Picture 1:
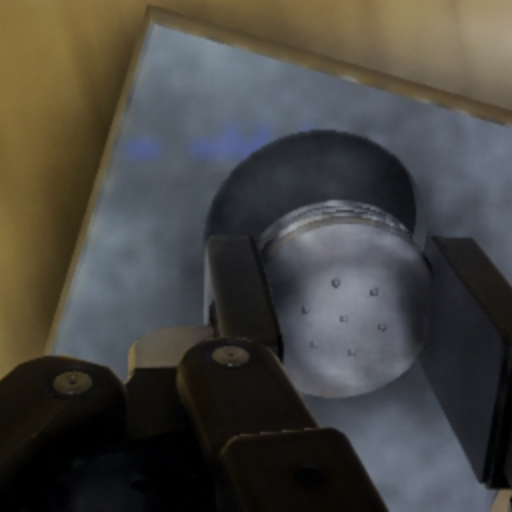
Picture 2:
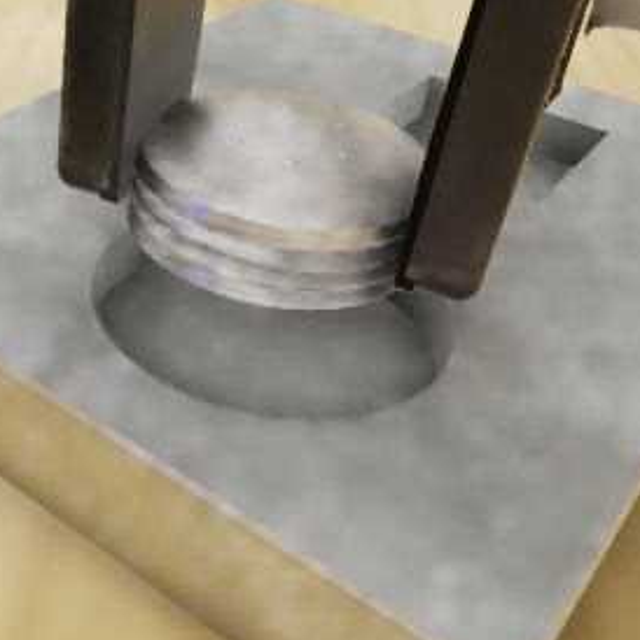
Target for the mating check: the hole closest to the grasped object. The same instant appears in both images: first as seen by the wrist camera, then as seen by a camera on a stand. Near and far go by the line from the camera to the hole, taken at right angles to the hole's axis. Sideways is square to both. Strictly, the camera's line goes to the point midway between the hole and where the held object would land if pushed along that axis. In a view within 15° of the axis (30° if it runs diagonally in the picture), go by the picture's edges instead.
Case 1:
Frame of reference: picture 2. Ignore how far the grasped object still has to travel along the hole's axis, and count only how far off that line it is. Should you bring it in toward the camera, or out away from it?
In toward the camera
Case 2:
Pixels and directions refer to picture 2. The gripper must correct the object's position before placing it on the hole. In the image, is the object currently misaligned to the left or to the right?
To the left
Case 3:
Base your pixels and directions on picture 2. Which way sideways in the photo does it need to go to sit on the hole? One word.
right
